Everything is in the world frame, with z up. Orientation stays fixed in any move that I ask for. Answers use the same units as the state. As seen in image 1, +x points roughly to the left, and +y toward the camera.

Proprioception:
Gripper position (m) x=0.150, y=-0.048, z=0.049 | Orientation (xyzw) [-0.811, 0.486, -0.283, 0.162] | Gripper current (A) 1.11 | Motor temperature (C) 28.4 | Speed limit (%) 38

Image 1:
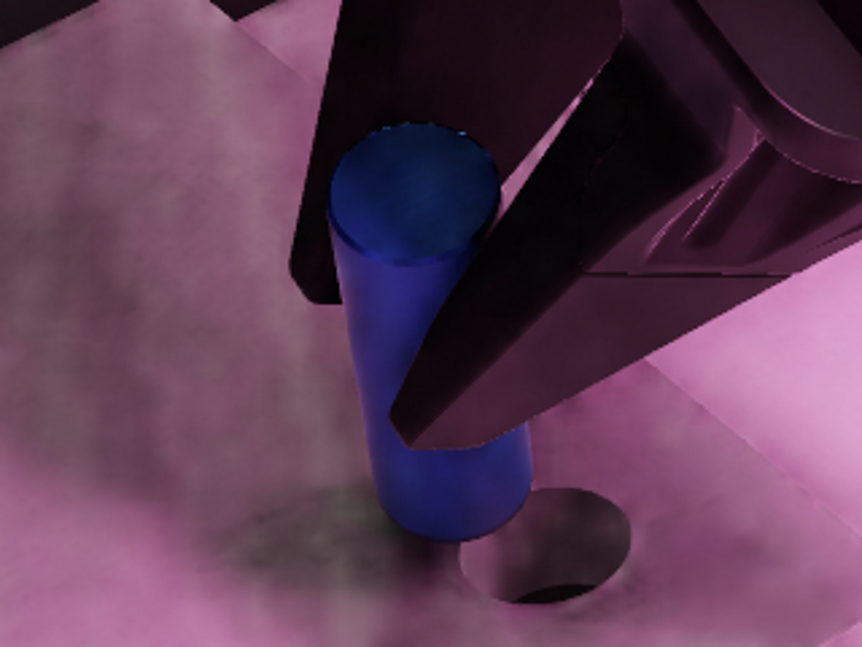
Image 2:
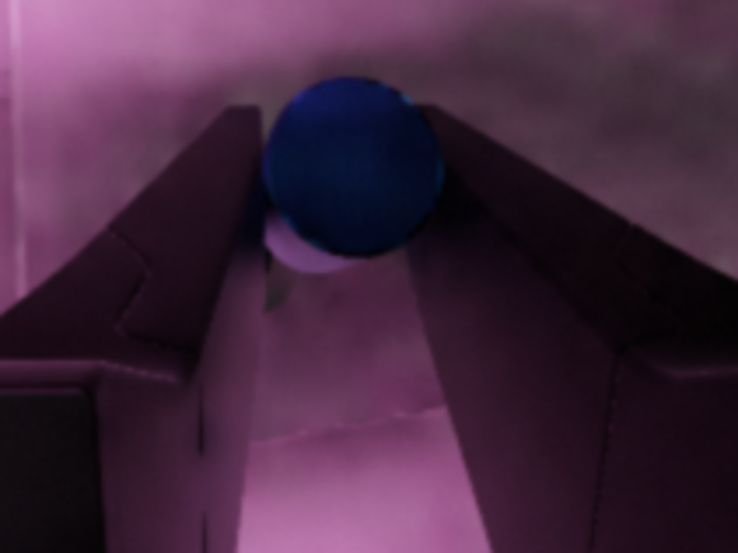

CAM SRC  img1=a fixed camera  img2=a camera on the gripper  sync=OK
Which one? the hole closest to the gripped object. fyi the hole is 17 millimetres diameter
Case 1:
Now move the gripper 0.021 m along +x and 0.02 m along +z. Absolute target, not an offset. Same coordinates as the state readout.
x=0.171, y=-0.048, z=0.069
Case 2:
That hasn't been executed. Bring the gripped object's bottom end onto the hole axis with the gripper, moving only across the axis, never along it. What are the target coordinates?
x=0.142, y=-0.043, z=0.049
